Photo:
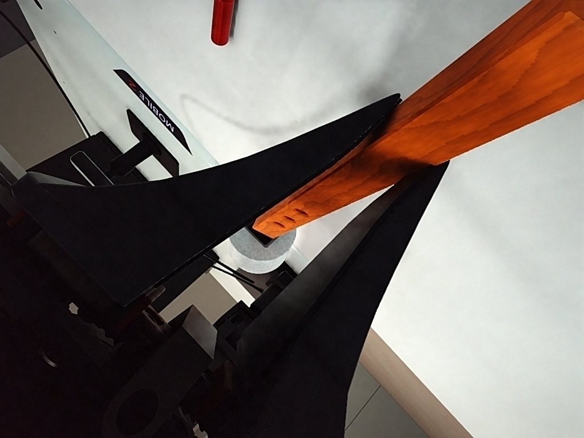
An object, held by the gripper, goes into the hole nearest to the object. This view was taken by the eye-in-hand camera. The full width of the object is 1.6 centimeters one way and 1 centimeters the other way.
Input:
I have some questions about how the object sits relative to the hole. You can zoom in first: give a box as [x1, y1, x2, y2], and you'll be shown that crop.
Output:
[220, 170, 330, 280]
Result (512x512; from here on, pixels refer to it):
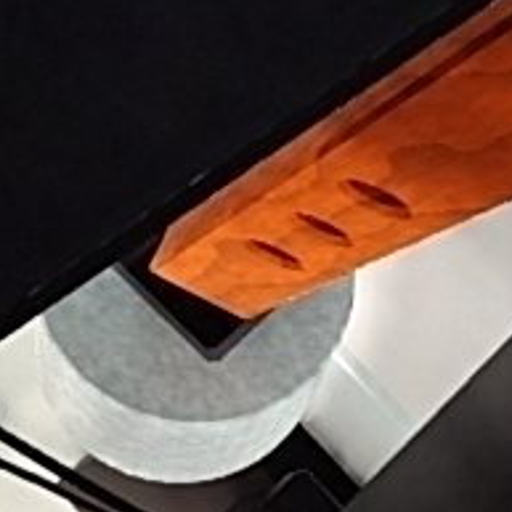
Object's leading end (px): (212, 265)
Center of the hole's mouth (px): (195, 267)
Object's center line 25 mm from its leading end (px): (255, 239)
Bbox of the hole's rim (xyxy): [107, 184, 283, 352]
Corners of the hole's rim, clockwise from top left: (107, 251), (181, 184), (283, 283), (210, 352)
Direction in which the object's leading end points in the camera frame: [-0.28, 0.15, 0.95]
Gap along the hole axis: 8 mm
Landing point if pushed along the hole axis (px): (207, 283)
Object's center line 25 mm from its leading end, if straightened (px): (228, 202)
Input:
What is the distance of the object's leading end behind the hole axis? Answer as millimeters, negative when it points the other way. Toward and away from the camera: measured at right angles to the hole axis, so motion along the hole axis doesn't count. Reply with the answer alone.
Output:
-2
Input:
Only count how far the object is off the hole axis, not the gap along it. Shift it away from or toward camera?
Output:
Away
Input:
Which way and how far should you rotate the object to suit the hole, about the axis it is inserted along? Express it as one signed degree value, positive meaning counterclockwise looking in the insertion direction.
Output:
-21°
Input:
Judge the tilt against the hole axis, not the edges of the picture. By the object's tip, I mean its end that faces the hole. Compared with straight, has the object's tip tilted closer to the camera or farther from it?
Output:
Farther from the camera.
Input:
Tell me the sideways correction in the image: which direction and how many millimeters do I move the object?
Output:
Left, 2 mm
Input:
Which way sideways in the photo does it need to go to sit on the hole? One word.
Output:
left
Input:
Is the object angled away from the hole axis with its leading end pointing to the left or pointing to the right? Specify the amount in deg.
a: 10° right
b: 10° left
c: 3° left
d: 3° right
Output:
b
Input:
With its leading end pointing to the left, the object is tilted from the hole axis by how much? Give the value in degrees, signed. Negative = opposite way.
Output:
10
